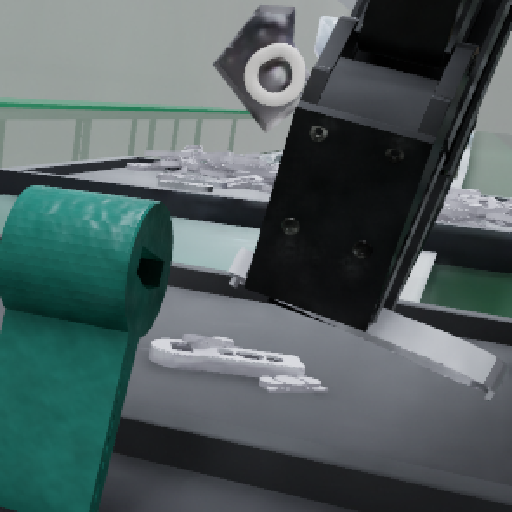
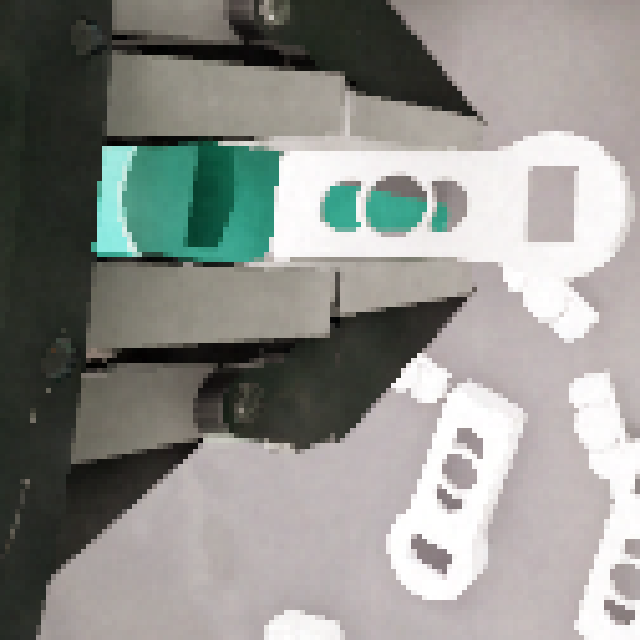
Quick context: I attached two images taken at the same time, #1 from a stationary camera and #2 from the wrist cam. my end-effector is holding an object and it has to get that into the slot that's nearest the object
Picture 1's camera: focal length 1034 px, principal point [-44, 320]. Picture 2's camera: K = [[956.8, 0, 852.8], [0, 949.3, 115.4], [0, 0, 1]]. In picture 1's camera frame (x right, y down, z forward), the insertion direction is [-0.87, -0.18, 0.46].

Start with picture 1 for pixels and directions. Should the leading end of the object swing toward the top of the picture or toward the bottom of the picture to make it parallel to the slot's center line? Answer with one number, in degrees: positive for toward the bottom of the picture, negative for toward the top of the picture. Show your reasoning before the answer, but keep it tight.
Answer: Leading end at [237, 269]
50 mm back along its center line: [460, 366]
If it were straight, that would be at [482, 307]
The difference has a component of 61.8 px toward the bottom of the picture
At about 4.89 px/mm, that's 61.8 / 4.89 = 12.6 mm
Its back end leans asin(12.6 / 50) = 15° that way, so its leading end points toward the top of the picture
So: 15

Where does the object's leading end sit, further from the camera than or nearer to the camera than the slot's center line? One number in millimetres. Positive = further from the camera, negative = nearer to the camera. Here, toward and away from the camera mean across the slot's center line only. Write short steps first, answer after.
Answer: Picture 1: leading end at [237, 269], slot at [150, 271]
Picture 2: leading end at [289, 207], slot at [213, 194]
Let g be the gap along the axis, d the offset away from picture 1's camera, and s the offset downward in picture 1
s ≈ -3.7 mm
In picture 1 it looks 19.2 mm out along the axis: 0.95 g + 0.3 d = 19.2
In picture 2 it looks 2.2 mm across the axis (down is positive): -1.0 d - 0.06 s = 2.2
Solving: g = 20.8 mm, d = -2.0 mm
So: -2.0
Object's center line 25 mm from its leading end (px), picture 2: [435, 207]
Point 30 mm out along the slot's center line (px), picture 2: [351, 194]
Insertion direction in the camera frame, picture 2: [-0.96, 0.02, 0.27]
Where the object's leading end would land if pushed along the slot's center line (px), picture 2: [194, 207]
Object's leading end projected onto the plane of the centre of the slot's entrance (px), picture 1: [150, 255]

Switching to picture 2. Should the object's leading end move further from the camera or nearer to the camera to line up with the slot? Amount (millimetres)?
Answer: 3.6 mm further
